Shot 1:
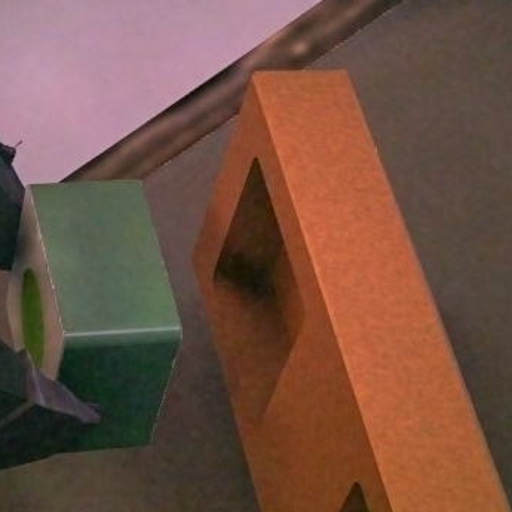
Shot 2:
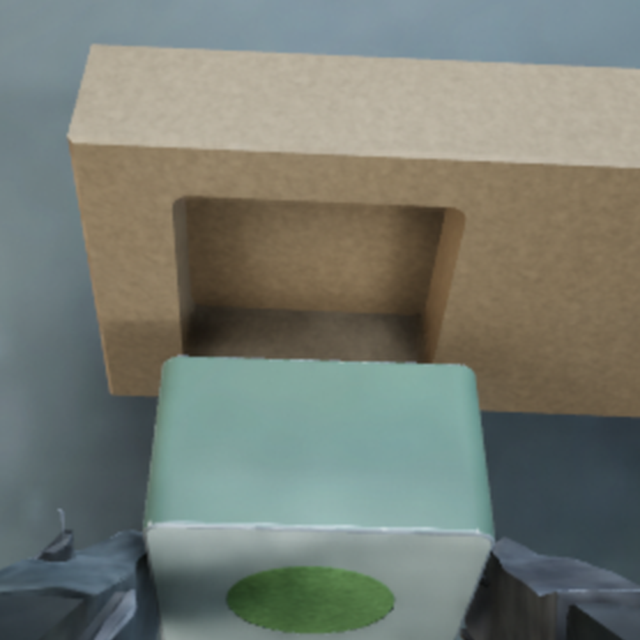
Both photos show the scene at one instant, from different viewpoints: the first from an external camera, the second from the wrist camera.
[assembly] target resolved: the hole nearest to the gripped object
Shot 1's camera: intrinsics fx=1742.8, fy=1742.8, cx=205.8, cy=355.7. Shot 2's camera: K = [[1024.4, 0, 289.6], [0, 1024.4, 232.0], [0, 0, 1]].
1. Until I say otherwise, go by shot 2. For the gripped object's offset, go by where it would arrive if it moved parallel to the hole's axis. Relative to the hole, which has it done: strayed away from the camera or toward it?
away

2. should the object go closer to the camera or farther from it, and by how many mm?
closer to the camera, 4 mm
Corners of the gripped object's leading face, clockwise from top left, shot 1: [140, 173], [185, 333], [148, 450], [109, 297]
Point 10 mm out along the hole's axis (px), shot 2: [311, 353]
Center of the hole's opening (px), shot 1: [255, 295]
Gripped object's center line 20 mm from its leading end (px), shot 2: [312, 589]
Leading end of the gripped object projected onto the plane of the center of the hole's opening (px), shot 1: [251, 308]

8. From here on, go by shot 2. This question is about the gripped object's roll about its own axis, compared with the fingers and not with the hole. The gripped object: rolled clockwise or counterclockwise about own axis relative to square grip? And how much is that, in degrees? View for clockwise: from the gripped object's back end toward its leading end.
Clockwise, 1°
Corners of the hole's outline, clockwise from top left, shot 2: [171, 195], [468, 208], [429, 380], [183, 369]
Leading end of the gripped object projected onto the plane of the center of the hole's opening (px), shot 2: [314, 312]
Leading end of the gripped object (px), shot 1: [144, 313]
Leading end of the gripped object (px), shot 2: [313, 440]
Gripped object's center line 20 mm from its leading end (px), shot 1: [40, 321]

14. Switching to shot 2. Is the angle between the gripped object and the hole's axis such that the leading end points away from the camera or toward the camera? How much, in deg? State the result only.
Toward, 1°

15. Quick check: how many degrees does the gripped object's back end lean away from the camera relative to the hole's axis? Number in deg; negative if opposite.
1

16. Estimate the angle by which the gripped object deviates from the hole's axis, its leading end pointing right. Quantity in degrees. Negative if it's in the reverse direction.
-1

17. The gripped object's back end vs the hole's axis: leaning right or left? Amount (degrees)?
Right, 1°

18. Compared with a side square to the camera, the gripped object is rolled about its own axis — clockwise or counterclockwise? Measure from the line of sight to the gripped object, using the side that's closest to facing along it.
Clockwise

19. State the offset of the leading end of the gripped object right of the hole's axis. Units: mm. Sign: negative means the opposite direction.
0
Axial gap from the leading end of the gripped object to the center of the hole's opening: 21 mm

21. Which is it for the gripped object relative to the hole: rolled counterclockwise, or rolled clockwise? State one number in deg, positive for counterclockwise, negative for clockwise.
0
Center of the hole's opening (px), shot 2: [312, 296]
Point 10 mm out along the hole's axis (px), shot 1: [205, 297]
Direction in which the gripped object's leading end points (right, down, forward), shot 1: [0.95, -0.07, 0.29]
